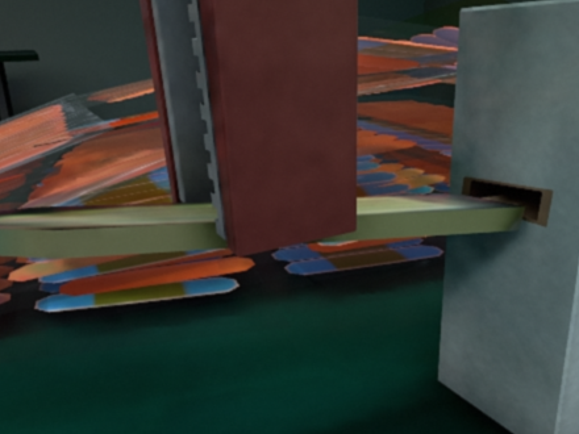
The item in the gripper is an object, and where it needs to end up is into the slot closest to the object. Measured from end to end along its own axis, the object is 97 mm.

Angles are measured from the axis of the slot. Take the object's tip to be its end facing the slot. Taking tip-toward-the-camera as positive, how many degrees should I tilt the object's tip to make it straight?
2 degrees
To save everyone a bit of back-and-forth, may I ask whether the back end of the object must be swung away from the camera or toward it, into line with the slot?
Away
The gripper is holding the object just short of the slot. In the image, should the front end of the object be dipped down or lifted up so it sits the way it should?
up
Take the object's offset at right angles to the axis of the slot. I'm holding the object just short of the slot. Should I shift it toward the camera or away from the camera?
I should shift it toward the camera.
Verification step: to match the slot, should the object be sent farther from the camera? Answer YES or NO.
NO
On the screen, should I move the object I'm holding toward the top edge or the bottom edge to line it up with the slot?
top
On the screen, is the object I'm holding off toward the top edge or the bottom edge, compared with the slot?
bottom
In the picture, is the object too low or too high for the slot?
It's too low in the picture.
